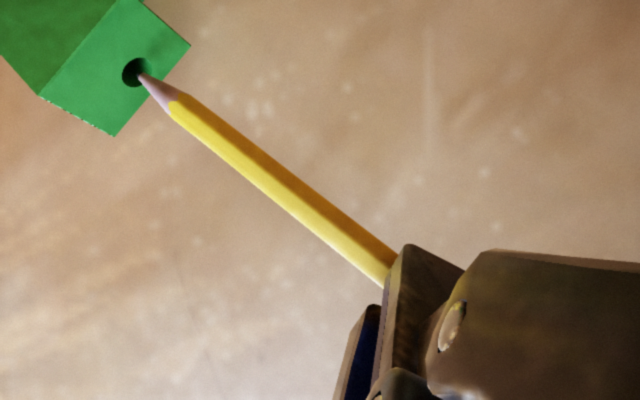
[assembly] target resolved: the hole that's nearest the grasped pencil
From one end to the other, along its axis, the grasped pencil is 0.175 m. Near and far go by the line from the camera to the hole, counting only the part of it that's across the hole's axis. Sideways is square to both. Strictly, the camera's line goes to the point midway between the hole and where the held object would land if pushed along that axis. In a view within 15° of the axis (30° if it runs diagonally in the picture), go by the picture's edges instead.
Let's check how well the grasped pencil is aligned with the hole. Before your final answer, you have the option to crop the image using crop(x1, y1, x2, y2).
crop(90, 20, 220, 150)
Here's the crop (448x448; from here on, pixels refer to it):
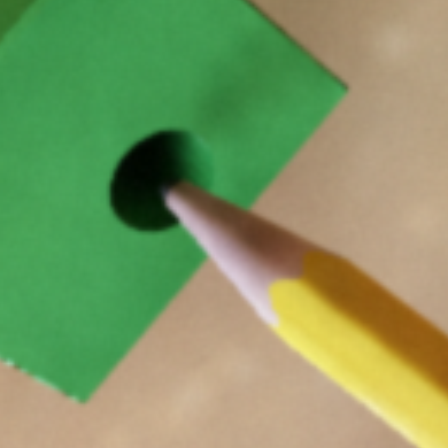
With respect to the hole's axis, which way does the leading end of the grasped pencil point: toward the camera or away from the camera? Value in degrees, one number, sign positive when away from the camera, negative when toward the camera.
-1
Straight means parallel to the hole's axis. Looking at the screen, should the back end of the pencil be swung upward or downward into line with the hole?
downward
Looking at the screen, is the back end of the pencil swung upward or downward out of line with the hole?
upward
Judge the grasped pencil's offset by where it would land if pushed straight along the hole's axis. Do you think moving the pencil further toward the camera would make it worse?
Yes
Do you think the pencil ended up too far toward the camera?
Yes
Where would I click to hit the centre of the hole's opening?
(163, 181)
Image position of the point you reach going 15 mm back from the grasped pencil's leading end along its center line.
(301, 290)
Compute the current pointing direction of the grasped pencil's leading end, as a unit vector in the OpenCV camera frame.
[-0.71, -0.55, 0.44]
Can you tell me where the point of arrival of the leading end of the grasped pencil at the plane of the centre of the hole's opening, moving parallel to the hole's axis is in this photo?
(147, 165)
